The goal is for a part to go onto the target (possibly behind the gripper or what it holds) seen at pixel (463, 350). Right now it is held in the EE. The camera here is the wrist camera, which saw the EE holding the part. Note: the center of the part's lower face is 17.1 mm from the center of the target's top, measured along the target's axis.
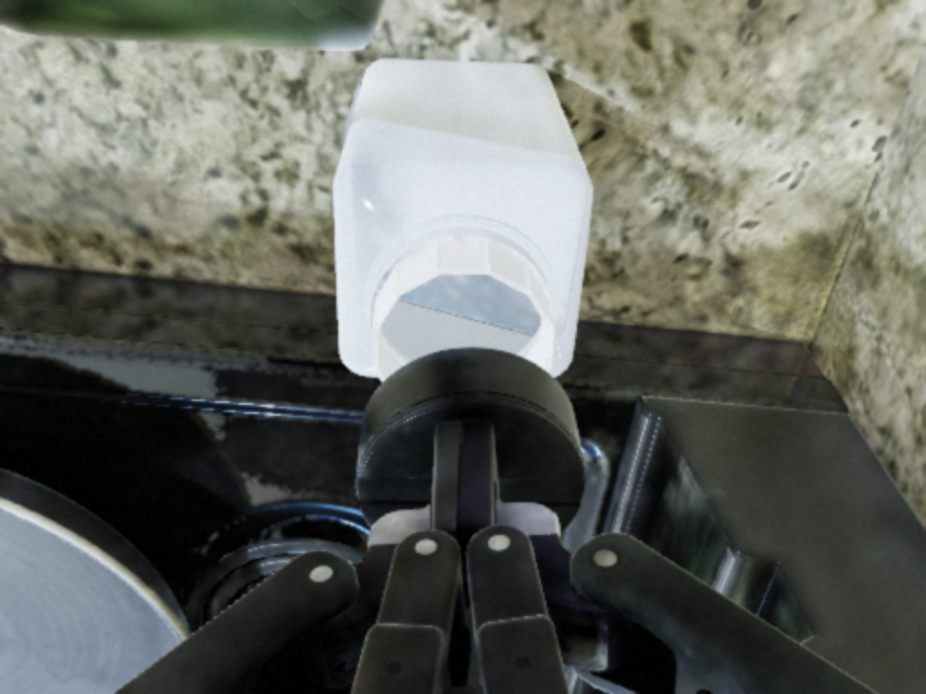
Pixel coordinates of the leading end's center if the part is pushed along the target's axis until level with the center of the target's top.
(466, 395)
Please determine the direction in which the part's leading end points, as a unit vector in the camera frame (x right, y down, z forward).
[-0.04, -0.58, 0.82]
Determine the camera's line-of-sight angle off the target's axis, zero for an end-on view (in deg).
32.0 degrees
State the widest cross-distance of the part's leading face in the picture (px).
214 px
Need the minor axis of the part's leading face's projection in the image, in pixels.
163 px
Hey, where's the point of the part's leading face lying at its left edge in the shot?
(360, 439)
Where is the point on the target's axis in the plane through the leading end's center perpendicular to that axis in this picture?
(464, 386)
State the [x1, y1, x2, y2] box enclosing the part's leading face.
[360, 345, 574, 509]
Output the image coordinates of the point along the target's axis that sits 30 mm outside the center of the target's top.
(466, 417)
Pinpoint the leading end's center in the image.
(468, 433)
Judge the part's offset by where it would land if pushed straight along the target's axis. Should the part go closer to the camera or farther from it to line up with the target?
Closer
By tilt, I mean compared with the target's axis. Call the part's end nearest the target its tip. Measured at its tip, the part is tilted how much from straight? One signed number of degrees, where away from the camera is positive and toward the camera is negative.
-3.5°
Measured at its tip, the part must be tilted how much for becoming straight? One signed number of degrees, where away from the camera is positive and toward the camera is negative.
+3.5°
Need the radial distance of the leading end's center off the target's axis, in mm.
14 mm
